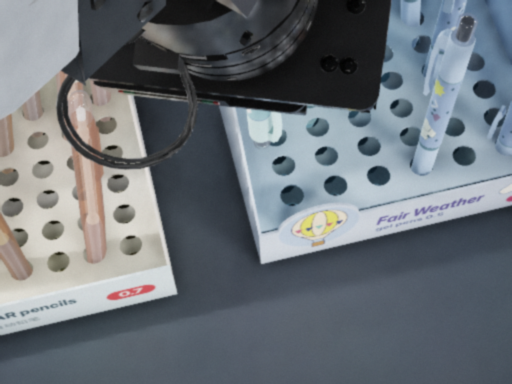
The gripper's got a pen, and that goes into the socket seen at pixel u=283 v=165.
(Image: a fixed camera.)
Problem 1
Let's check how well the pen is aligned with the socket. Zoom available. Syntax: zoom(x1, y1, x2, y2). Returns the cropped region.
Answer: zoom(230, 100, 340, 210)
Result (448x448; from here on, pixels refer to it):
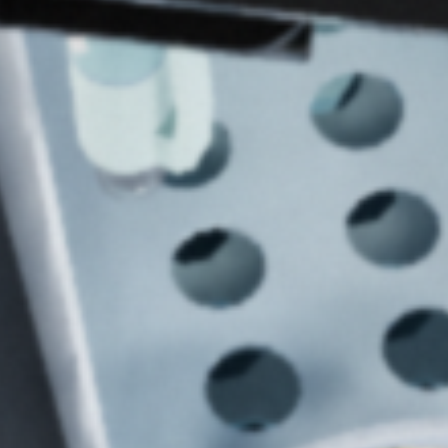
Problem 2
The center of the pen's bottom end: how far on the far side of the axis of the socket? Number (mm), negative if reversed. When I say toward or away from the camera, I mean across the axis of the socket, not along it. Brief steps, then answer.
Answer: Leading end at [131, 173], socket at [218, 266]
Gap along the axis ≈ 21.9 mm
Pushed straight in, it lands at [138, 259]
Its miss has a component of 12.3 px away from the camera
Scale that way ≈ 7.24 px/mm
Offset = 12.3 / 7.24 = 1.7 mm
Answer: 1.7
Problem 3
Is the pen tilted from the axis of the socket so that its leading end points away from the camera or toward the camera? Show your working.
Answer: Leading end at [131, 173]
30 mm back along its center line: [120, 66]
If it were straight, that would be at [120, 45]
The difference has a component of 20.7 px toward the camera
At about 7.73 px/mm, that's 20.7 / 7.73 = 2.7 mm
Its top leans asin(2.7 / 30) = 5° that way, so its leading end points away from the camera
Answer: away
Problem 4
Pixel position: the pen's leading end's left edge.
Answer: [96, 176]
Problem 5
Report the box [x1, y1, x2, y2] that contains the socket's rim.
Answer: [170, 223, 265, 308]
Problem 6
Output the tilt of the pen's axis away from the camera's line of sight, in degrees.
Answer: 24°
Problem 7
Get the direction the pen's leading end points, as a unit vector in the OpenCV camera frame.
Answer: [0.05, 0.36, 0.93]
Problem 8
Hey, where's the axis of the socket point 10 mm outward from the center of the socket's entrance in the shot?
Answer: [216, 228]
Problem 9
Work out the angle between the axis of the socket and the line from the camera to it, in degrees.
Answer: 28°
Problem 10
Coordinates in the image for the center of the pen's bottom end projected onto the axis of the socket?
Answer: [213, 180]
